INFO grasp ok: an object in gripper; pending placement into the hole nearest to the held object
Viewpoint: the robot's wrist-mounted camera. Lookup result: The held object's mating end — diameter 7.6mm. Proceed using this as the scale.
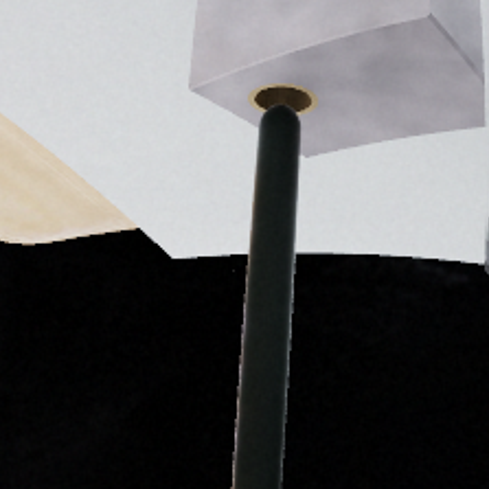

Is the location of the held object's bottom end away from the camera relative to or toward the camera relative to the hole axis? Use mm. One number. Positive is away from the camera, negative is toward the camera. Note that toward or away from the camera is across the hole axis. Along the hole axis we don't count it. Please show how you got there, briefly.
Leading end at (281, 107), hole at (283, 100)
Gap along the axis ≈ 3.2 mm
Pushed straight in, it lands at (281, 94)
Its miss has a component of 5.3 px toward the camera
Scale that way ≈ 2.57 px/mm
Offset = 5.3 / 2.57 = 2.1 mm
Final answer: -2.1
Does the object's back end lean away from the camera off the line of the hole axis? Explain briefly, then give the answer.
If it were straight, the object would be seen about 57° from end-on
It's seen about 45° from end-on
Its back end leans 57 - 45 = 12° toward the camera, so its leading end points away from the camera
Final answer: no
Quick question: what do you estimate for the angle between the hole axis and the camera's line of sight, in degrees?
56°
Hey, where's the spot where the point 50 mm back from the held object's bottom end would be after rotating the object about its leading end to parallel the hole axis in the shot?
(269, 338)
